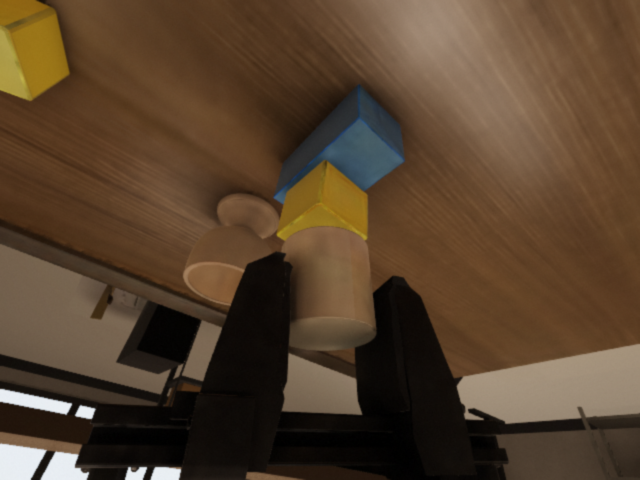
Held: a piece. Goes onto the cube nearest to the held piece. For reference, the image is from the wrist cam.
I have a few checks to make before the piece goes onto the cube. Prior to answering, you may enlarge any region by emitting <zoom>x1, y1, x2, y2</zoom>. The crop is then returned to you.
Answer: <zoom>200, 0, 590, 390</zoom>
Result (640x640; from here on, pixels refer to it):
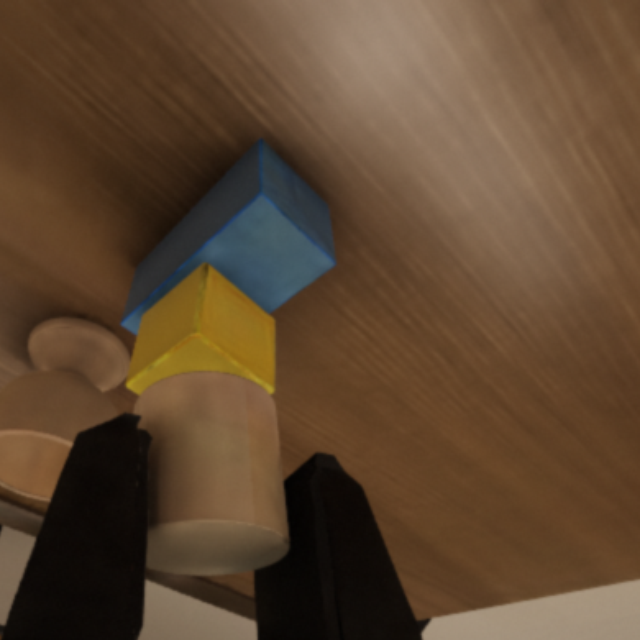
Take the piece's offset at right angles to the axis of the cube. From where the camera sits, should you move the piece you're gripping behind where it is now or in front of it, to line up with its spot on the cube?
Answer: Behind
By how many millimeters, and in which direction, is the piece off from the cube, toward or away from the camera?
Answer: 17.3 mm toward the camera
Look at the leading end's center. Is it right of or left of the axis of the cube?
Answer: right
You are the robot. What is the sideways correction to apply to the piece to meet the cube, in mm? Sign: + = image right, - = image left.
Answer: -2.0 mm
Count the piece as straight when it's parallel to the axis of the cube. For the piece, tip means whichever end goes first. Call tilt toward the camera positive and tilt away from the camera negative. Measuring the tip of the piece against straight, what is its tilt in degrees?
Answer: +5°
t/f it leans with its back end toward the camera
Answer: false
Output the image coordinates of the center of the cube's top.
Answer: [198, 389]
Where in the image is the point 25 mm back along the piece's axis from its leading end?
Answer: [206, 526]
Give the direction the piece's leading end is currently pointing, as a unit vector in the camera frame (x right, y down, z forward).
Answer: [0.00, -0.82, 0.58]
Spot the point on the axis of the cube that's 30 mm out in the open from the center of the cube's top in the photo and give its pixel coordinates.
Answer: [186, 488]
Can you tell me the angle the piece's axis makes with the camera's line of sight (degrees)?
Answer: 57 degrees
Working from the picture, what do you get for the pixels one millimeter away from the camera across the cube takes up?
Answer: 2.4
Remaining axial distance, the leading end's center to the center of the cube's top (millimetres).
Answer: 21.0 mm
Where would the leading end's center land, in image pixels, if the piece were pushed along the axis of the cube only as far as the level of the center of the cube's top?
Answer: [212, 344]
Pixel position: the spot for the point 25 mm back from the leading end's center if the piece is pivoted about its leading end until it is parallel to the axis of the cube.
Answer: [193, 520]
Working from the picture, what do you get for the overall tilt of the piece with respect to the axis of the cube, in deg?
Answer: 7 degrees
